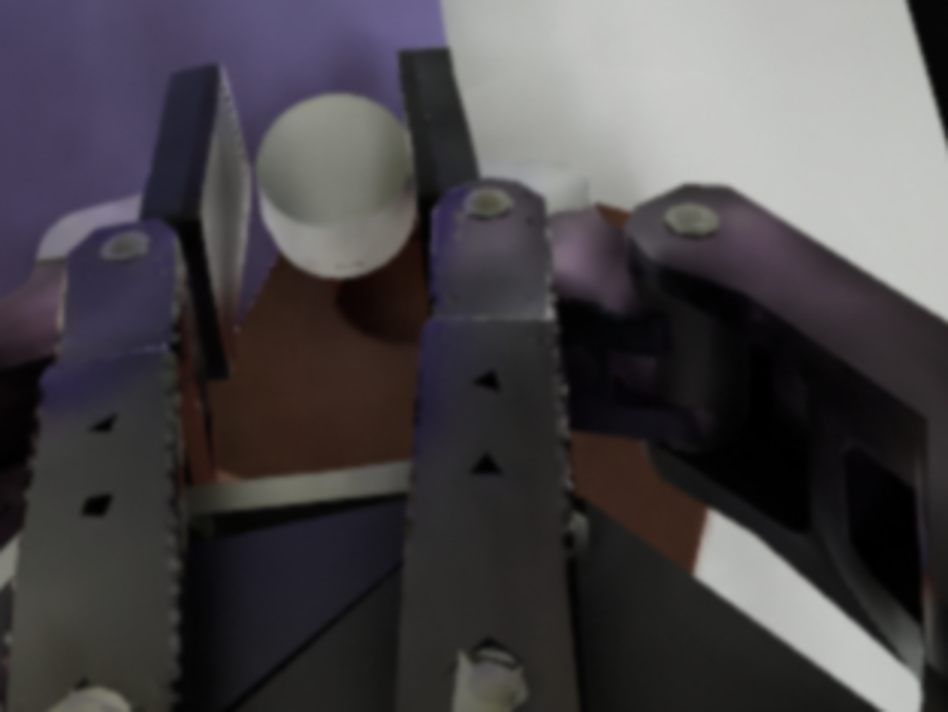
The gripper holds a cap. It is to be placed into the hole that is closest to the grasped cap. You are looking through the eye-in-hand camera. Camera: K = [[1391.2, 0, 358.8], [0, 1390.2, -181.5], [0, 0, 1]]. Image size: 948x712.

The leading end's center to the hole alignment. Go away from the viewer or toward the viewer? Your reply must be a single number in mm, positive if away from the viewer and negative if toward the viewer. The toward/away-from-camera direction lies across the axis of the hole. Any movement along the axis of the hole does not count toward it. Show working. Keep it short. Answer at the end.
Leading end at [342, 211], hole at [408, 272]
Gap along the axis ≈ 9.8 mm
Pushed straight in, it lands at [349, 254]
Its miss has a component of 25.6 px away from the viewer
Scale that way ≈ 5.84 px/mm
Offset = 25.6 / 5.84 = 4.4 mm
So: -4.4

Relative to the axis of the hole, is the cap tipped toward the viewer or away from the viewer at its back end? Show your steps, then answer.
Leading end at [342, 211]
10 mm back along its center line: [336, 172]
If it were straight, that would be at [335, 164]
The difference has a component of 7.6 px toward the viewer
At about 5.73 px/mm, that's 7.6 / 5.73 = 1.3 mm
Its back end leans asin(1.3 / 10) = 7° that way, so its leading end points away from the viewer
So: toward
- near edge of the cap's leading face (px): [350, 278]
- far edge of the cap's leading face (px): [335, 148]
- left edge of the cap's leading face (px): [269, 221]
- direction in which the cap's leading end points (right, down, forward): [0.08, 0.73, 0.68]
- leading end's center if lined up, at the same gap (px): [403, 228]
